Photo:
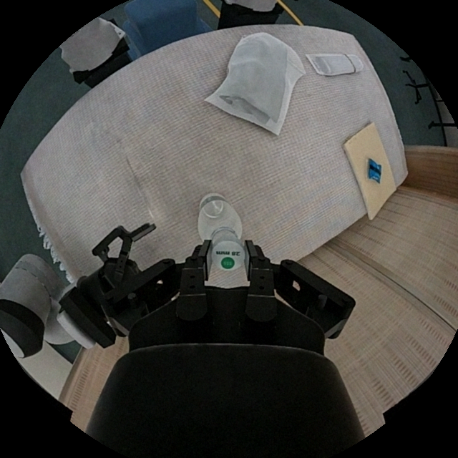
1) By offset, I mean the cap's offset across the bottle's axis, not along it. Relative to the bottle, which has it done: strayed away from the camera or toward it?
toward
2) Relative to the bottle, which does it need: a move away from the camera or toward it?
away
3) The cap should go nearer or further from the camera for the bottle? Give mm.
Further, 2.2 mm.
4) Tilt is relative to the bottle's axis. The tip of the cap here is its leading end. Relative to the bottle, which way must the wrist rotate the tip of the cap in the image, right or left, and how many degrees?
Left, 7.9 degrees
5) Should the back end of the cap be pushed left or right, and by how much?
Right, 7.9°
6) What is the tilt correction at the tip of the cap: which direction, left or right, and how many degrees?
Left, 7.9°
